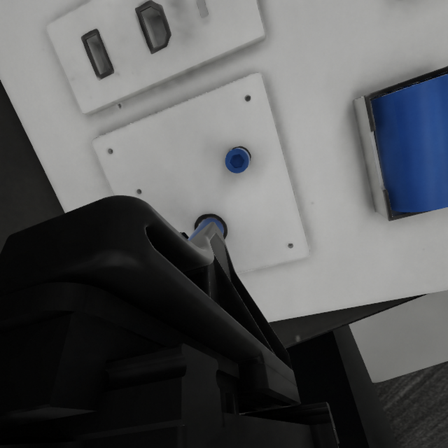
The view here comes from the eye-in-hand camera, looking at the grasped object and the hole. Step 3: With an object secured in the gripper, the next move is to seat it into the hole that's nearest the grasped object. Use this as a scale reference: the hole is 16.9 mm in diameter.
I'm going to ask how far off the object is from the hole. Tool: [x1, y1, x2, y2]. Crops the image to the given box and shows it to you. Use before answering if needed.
[150, 170, 250, 270]
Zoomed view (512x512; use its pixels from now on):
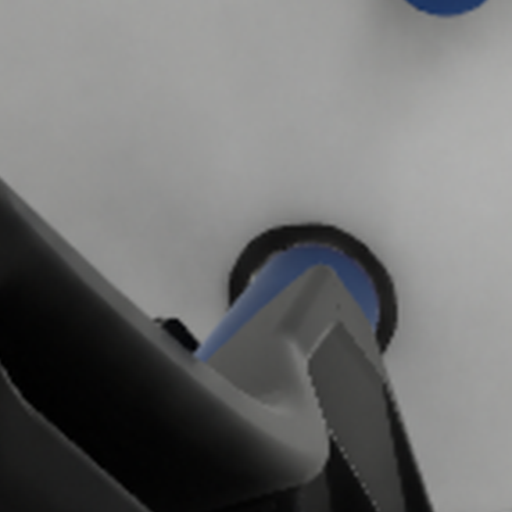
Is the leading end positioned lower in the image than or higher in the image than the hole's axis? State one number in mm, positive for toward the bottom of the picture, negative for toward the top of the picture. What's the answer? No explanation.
-1.6
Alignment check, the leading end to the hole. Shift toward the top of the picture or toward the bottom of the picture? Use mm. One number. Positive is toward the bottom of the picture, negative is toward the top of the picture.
1.6
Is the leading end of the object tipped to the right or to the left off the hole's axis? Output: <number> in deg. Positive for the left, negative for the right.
0
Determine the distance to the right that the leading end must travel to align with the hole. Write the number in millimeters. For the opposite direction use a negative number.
-1.3
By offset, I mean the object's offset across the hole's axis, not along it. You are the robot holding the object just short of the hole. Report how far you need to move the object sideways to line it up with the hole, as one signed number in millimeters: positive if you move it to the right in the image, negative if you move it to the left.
-1.3 mm
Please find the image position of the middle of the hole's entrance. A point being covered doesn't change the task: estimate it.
(312, 307)
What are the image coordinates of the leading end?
(315, 306)
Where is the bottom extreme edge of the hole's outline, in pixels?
(313, 371)
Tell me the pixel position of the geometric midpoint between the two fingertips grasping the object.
(252, 320)
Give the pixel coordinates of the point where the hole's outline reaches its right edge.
(379, 310)
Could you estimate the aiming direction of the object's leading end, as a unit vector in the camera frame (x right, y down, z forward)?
[0.15, -0.28, 0.95]
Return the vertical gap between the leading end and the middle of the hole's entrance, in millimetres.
4.2
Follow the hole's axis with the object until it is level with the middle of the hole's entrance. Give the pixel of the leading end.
(322, 295)
